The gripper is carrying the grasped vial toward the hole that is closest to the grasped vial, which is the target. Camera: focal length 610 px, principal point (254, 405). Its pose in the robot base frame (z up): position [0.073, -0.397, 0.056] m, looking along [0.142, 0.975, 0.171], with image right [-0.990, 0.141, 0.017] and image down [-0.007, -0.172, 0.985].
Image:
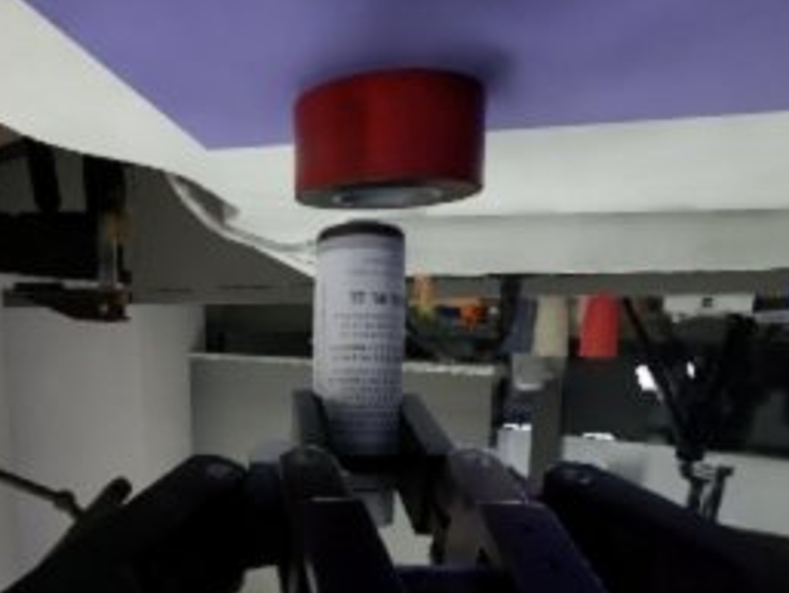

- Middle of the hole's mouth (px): (386, 197)
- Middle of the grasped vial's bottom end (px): (360, 232)
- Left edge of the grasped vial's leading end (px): (317, 234)
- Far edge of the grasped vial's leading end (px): (361, 243)
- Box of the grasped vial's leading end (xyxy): [316, 219, 405, 243]
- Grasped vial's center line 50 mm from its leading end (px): (356, 418)
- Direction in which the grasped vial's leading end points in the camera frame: [0.02, -1.00, -0.01]
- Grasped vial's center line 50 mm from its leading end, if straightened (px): (358, 414)
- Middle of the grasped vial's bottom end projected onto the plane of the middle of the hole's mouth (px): (361, 192)
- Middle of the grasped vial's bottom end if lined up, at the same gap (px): (385, 235)
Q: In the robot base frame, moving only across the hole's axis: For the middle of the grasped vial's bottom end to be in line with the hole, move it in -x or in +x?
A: -x
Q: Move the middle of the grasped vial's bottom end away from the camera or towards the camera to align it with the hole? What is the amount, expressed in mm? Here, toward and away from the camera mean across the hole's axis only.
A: Unclear from this view: probably between 3.0 mm away and 26.0 mm away. I'd look again from closer, or from another side.
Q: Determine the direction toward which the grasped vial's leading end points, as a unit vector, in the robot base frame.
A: [-0.02, 0.17, -0.99]
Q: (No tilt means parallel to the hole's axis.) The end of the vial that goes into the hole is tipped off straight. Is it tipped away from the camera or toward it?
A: away
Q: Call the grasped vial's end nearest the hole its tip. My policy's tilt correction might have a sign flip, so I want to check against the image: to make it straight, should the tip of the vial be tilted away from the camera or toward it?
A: The tip should be tilted toward the camera.
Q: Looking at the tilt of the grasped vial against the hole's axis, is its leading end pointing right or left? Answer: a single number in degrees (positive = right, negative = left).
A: 0
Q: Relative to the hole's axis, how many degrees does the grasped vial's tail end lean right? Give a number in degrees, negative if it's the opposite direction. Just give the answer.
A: 0
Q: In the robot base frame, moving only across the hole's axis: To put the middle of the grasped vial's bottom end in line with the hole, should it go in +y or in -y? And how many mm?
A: Can't tell exactly from this view: somewhere between 8.0 mm +y and 29.0 mm +y. A closer look or another angle would help.
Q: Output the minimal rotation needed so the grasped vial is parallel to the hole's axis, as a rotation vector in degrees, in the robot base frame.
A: [-10, -1, 0]
